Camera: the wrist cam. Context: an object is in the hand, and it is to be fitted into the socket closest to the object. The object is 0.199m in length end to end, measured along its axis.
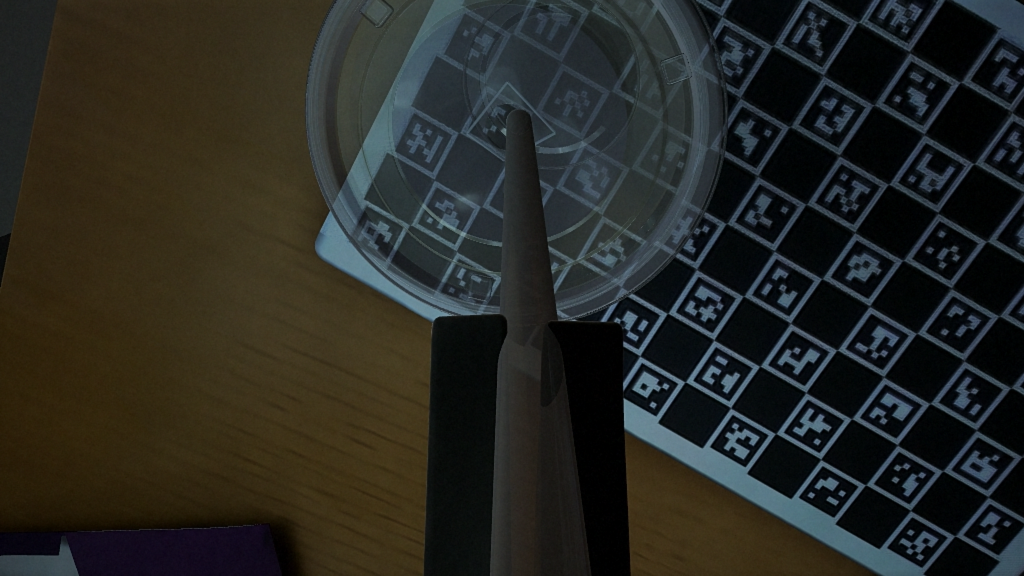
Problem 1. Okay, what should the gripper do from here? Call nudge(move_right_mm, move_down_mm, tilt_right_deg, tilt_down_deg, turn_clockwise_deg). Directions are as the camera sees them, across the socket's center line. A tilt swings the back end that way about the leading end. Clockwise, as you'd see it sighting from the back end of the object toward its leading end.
nudge(-1.9, 0.7, -9, 0, 0)
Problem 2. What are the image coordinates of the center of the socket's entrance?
x=512, y=123
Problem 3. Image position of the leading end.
x=519, y=121
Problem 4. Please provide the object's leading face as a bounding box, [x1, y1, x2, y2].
[506, 108, 532, 134]
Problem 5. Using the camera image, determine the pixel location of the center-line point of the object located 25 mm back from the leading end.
x=520, y=139
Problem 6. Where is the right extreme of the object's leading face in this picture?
x=532, y=121
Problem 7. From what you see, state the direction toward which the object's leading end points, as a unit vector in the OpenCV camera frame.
[0.00, -0.31, 0.95]
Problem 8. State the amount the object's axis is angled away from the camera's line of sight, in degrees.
8 deg
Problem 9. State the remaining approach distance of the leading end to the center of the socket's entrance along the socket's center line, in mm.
Unclear from nearly end-on: about 0 to 16 mm. A side view would settle it.
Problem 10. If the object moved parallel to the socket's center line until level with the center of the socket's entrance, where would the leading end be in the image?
x=520, y=120
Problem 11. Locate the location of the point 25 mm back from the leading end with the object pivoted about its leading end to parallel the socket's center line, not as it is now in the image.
x=502, y=138
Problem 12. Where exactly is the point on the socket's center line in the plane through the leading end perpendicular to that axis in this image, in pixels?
x=511, y=124
